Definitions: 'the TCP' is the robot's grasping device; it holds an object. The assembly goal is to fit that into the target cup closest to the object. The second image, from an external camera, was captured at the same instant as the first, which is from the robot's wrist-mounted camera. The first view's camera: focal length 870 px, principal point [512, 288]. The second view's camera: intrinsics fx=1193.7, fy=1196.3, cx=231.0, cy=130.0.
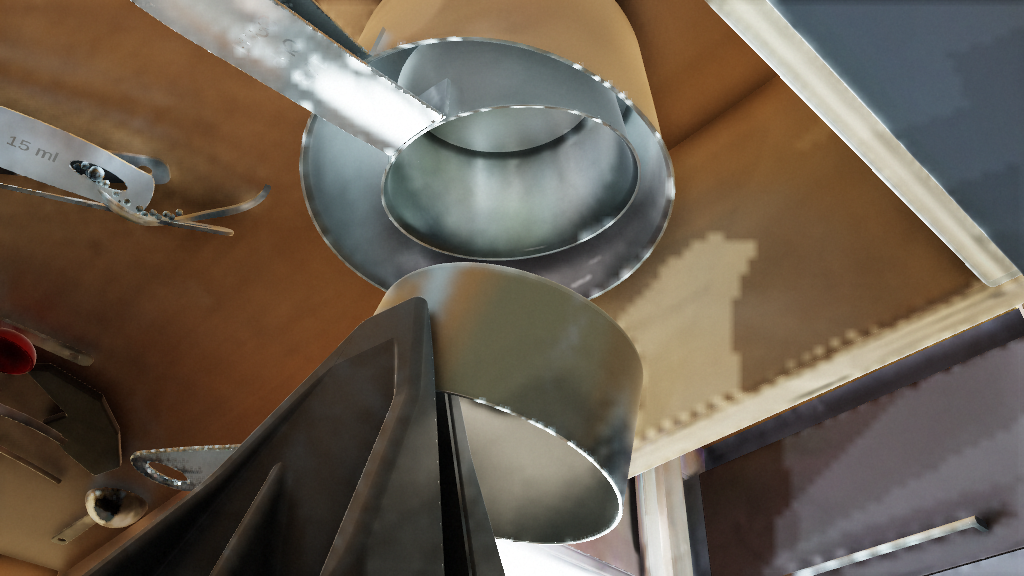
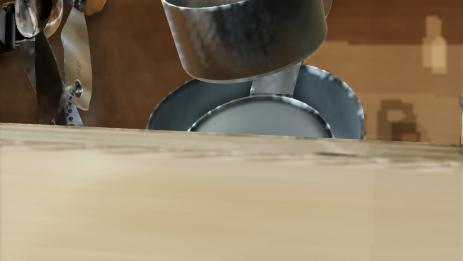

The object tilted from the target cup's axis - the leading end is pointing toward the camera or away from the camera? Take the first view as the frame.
toward

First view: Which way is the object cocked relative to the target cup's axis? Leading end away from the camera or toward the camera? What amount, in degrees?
toward, 2 deg

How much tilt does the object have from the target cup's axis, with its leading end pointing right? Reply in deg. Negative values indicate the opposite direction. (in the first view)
+13

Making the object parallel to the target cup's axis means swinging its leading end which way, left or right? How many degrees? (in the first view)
left, 13 deg

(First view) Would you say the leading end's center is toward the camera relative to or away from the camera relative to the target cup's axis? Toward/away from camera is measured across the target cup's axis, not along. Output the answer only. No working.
away

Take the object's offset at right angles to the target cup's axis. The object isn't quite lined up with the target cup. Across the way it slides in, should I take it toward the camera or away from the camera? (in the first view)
toward

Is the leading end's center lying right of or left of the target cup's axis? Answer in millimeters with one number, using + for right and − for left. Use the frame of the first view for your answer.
+6.0

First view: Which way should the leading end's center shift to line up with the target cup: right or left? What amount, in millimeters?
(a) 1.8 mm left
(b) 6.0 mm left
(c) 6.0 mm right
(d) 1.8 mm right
b
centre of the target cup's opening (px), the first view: [488, 196]
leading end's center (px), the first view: [510, 344]
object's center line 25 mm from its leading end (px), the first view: [475, 453]
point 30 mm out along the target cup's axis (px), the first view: [482, 298]
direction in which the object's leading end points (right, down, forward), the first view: [0.25, -0.76, 0.60]
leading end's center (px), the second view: [254, 50]
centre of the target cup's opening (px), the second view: [257, 127]
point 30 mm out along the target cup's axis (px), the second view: [251, 63]
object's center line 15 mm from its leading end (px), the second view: [245, 12]
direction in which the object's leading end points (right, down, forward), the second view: [0.23, 0.86, 0.47]
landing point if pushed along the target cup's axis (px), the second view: [261, 137]
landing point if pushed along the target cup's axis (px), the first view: [514, 203]

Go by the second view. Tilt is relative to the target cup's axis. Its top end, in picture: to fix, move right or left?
right

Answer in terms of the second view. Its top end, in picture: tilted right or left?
left
